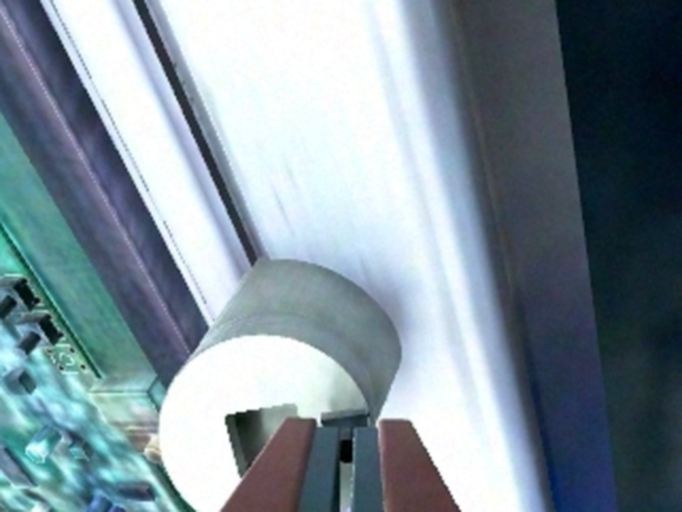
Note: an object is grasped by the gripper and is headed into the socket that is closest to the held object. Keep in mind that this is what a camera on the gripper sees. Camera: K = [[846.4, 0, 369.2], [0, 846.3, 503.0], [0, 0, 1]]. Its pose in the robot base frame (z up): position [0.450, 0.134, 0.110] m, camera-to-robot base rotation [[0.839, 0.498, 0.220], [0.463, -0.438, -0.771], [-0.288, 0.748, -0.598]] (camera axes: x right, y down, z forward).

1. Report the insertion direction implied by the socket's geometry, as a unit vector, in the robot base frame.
[0.00, -0.54, -0.84]
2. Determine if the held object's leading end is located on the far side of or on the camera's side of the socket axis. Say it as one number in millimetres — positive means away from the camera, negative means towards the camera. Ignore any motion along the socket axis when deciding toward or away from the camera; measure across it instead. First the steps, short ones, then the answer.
Leading end at (348, 427), socket at (267, 441)
Gap along the axis ≈ 1.1 mm
Pushed straight in, it lands at (348, 425)
Its miss has a component of 32.2 px towards the camera
Scale that way ≈ 6.84 px/mm
Offset = 32.2 / 6.84 = 4.7 mm
=> -4.7
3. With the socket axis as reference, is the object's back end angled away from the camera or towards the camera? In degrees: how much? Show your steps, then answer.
Leading end at (348, 427)
10 mm back along its center line: (347, 449)
If it were straight, that would be at (347, 452)
The difference has a component of 2.6 px towards the camera
At about 7.5 px/mm, that's 2.6 / 7.5 = 0.3 mm
Its back end leans asin(0.3 / 10) = 2° that way, so its leading end points away from the camera
=> 2° towards
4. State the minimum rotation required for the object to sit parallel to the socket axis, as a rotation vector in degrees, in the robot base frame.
[2, 1, -1]
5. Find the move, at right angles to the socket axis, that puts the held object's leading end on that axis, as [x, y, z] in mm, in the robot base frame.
[-8.2, -6.9, 4.4]
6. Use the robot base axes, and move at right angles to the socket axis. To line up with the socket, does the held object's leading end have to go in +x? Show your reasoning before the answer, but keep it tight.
Move right ≈ -10.6 mm, along [0.93, 0.30, -0.19]
Move away from the camera ≈ 4.7 mm, along [0.36, -0.79, 0.50]
x: -10.6 × 0.93 + 4.7 × 0.36 = -8.2 mm
=> no
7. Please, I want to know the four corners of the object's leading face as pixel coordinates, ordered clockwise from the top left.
(321, 412), (368, 405), (375, 442), (328, 449)
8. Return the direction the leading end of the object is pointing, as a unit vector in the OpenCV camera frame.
[-0.01, -0.36, 0.93]
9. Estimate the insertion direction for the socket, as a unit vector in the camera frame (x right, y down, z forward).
[-0.01, -0.40, 0.92]
